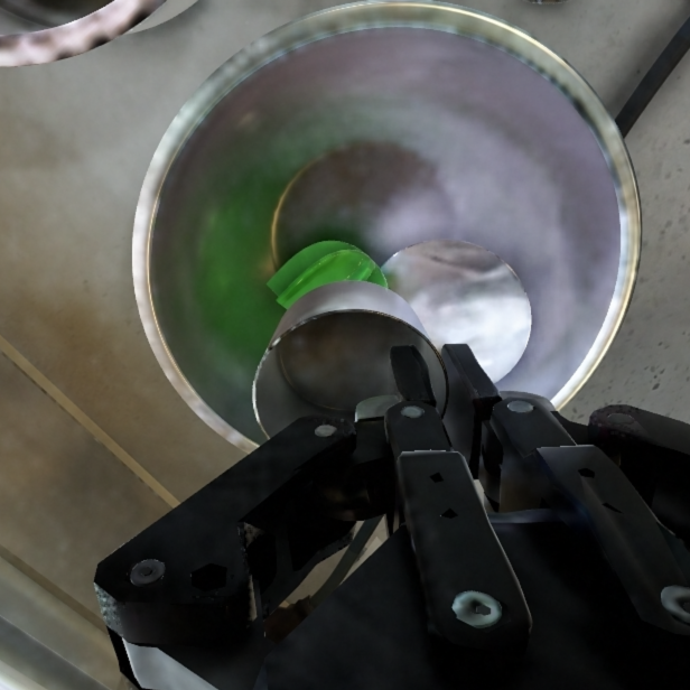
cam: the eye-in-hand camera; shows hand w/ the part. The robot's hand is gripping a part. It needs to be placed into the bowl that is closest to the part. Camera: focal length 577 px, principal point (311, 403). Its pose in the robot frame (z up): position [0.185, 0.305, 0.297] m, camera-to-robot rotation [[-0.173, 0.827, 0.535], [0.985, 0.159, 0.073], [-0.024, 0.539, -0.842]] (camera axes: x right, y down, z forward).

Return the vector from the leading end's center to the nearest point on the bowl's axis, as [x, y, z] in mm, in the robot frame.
[3.1, 16.0, 0.0]
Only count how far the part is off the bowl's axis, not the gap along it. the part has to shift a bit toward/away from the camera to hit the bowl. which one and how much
away, 8.4 mm
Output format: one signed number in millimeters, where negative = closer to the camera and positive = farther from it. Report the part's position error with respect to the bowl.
-8.4
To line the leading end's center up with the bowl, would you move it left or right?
Right
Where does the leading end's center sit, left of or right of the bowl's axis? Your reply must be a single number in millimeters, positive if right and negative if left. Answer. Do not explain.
-13.9
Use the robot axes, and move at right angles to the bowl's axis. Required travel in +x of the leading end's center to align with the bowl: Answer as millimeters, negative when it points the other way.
3.1
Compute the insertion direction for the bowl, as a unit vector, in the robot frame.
[0.00, 0.00, -1.00]
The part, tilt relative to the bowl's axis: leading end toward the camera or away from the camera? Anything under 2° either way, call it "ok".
ok
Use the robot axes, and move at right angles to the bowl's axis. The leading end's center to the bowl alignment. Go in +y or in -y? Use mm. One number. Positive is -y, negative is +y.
-16.0
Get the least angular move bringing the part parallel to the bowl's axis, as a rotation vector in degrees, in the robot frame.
[1, 1, 0]
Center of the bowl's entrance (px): (381, 298)
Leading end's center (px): (348, 349)
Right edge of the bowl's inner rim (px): (623, 261)
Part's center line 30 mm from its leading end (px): (353, 399)
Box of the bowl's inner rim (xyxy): [151, 23, 624, 476]
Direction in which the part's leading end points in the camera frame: [0.01, -0.52, 0.85]
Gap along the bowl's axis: 55.7 mm
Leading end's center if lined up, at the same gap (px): (395, 366)
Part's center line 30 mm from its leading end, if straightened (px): (352, 400)
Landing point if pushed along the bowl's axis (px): (344, 284)
